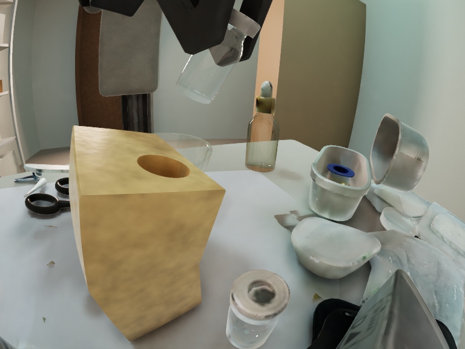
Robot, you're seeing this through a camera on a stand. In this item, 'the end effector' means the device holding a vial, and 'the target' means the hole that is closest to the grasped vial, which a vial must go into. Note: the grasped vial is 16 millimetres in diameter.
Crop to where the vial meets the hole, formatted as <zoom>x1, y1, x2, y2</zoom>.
<zoom>80, 0, 300, 220</zoom>
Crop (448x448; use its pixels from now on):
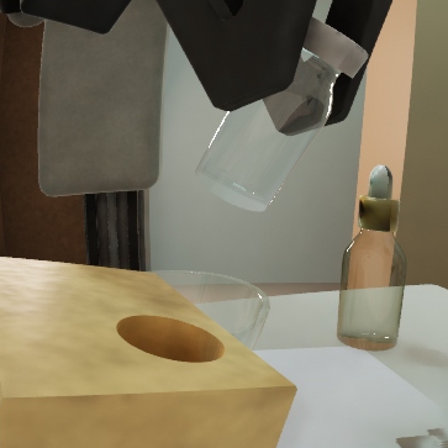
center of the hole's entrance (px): [171, 336]
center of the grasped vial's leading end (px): [233, 186]
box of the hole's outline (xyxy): [116, 315, 225, 362]
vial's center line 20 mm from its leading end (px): [288, 97]
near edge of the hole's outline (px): [164, 358]
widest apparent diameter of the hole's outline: 112 px
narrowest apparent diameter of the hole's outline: 40 px
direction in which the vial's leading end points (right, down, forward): [-0.54, 0.64, 0.55]
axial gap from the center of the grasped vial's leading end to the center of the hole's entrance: 0.030 m
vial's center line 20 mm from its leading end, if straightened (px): [267, 91]
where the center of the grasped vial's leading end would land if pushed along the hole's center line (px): [190, 331]
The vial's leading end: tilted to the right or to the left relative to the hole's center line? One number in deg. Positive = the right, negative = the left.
-11
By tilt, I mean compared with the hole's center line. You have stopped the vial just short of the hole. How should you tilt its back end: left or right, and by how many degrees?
Left, 11°
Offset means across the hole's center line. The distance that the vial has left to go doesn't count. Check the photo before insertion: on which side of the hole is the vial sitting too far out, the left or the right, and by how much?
The right, 3 mm
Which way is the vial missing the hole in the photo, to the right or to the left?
It's missing it to the right.
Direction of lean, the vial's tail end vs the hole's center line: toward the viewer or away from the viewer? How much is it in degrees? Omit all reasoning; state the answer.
22 degrees toward
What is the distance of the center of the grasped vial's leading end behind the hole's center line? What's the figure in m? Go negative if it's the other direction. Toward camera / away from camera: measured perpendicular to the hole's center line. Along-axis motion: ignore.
0.006
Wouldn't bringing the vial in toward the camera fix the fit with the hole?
Yes
